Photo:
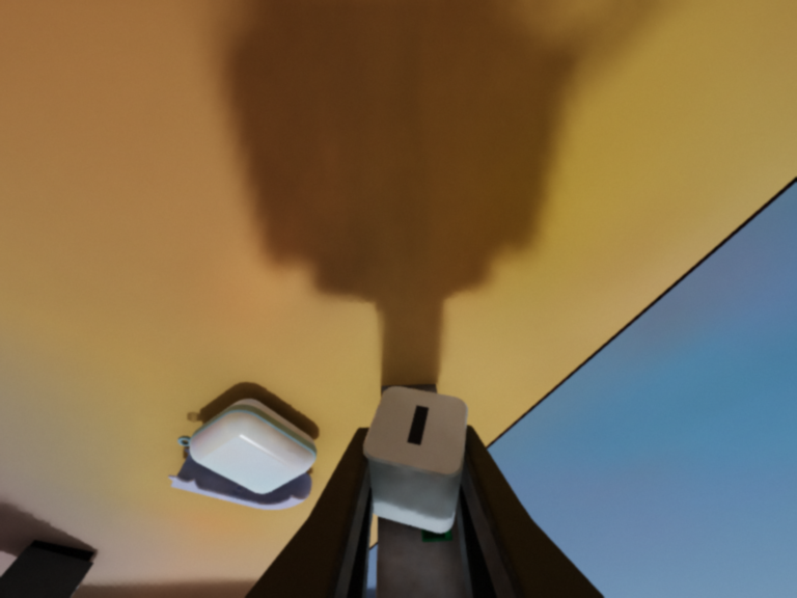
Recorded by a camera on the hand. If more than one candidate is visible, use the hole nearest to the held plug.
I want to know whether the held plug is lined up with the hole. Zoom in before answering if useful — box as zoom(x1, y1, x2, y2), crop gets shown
zoom(340, 380, 500, 540)
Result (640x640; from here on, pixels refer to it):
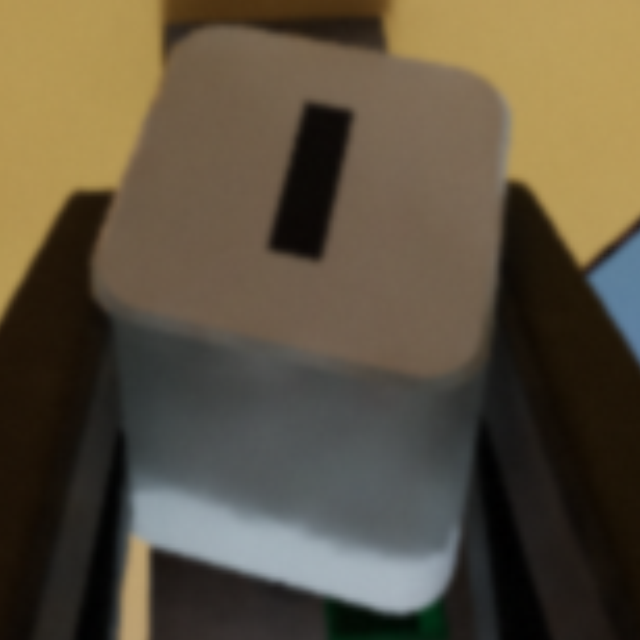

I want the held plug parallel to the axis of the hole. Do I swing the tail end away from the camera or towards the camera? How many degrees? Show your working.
If it were straight, the held plug would be seen about 27° from end-on
It's seen about 26° from end-on
Its tail end leans 27 - 26 = 1° towards the camera, so its leading end points away from the camera
Answer: Away, 1 degree

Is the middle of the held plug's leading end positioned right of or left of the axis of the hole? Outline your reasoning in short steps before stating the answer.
Leading end at (298, 512), hole at (374, 522)
Gap along the axis ≈ 1.0 mm
Pushed straight in, it lands at (298, 518)
Its miss has a component of 76.5 px left
Scale that way ≈ 11.63 px/mm
Offset = 76.5 / 11.63 = 6.6 mm
Answer: Left

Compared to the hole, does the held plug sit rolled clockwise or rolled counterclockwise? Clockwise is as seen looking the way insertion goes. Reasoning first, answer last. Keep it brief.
Across its leading end, its midline runs from (269, 504) to (328, 521)
Matched to the hole, that would run from (268, 513) to (328, 511)
So it's rolled about 17° clockwise
Answer: Clockwise

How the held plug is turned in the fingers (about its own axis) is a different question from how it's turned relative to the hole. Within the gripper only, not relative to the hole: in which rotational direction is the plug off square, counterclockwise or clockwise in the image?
Clockwise

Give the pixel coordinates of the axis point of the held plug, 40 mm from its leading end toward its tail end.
(314, 215)

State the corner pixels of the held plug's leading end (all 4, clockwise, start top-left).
(287, 424), (343, 439), (311, 611), (249, 593)

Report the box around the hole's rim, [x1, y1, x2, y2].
[315, 423, 442, 636]

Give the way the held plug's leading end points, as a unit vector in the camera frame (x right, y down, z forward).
[0.00, 0.86, 0.51]

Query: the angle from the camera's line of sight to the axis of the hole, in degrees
27 degrees

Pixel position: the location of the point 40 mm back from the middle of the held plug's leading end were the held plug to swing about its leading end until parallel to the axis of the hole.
(310, 209)
